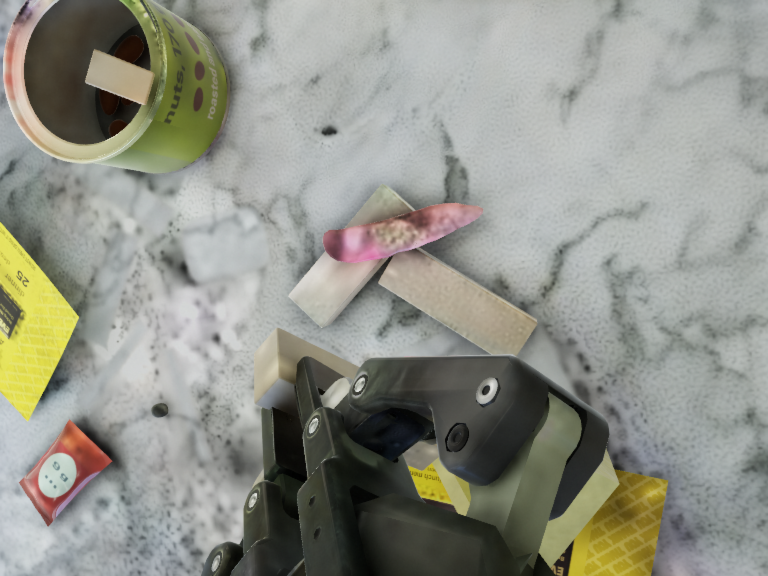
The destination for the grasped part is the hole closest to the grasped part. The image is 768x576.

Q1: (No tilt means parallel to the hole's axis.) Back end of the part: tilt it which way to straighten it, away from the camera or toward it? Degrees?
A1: Away from the camera, 5.6°
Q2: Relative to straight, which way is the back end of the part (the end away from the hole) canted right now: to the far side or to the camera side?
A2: Camera side
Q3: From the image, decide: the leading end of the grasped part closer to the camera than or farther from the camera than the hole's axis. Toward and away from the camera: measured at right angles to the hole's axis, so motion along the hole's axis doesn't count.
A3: closer
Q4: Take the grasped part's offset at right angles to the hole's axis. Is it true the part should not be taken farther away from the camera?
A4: No
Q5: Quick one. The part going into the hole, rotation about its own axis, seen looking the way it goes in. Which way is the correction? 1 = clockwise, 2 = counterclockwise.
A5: 2
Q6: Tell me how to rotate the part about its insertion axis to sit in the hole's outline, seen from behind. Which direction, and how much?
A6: Counterclockwise, 13.6 degrees
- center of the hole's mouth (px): (474, 478)
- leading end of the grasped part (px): (427, 436)
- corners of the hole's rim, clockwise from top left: (472, 445), (497, 484), (475, 513), (452, 472)
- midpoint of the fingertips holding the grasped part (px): (306, 394)
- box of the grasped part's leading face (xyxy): [409, 401, 448, 472]
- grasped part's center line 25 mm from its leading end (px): (380, 414)
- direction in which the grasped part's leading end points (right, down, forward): [0.75, 0.44, 0.50]
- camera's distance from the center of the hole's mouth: 25.7 cm
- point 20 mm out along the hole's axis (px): (437, 463)
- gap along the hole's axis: 30 mm
